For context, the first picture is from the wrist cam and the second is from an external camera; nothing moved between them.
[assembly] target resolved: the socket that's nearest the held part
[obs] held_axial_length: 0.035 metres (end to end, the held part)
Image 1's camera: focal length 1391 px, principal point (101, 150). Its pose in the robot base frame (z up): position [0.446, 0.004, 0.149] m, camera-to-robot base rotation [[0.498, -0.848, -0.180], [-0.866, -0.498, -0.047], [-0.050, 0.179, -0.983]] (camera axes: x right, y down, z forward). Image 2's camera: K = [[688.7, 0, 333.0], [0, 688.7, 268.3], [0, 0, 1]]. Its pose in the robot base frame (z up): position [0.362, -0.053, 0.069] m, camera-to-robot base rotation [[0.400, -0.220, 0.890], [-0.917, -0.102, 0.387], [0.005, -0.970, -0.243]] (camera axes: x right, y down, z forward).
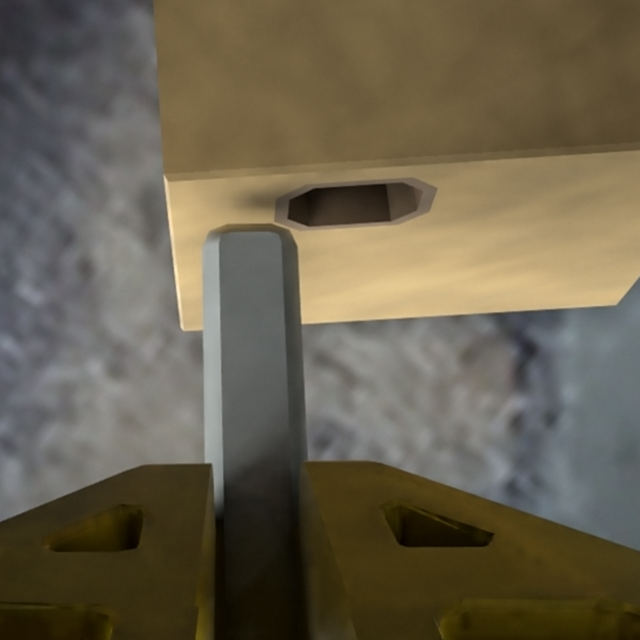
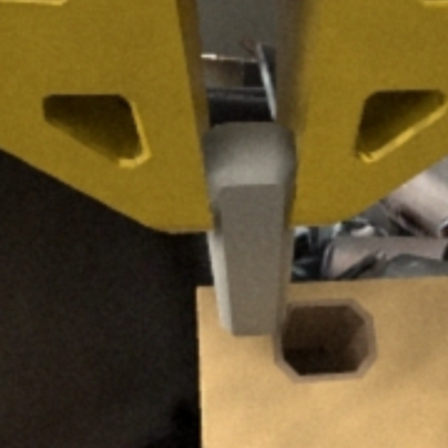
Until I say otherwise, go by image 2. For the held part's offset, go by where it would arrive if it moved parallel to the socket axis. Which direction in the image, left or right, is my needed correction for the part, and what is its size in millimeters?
Right, 8.7 mm
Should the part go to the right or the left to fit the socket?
It should go to the right.
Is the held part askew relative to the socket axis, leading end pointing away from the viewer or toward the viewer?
toward
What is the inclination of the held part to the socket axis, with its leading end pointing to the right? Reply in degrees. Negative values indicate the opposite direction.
+4
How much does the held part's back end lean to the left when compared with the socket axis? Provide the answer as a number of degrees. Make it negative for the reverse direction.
+4
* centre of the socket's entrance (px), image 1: (354, 205)
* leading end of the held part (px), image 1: (248, 230)
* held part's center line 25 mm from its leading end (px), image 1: (258, 563)
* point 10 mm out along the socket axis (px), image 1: (368, 327)
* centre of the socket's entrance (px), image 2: (324, 339)
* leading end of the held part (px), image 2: (252, 318)
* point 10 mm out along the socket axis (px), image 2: (338, 315)
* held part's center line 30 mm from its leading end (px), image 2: (250, 180)
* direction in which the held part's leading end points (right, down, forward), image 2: [-0.10, 0.41, 0.91]
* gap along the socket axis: 2.5 mm
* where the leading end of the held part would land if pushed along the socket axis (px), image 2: (251, 324)
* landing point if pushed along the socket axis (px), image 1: (246, 201)
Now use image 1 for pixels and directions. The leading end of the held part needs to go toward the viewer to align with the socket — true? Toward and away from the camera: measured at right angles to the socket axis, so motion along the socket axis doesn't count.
no
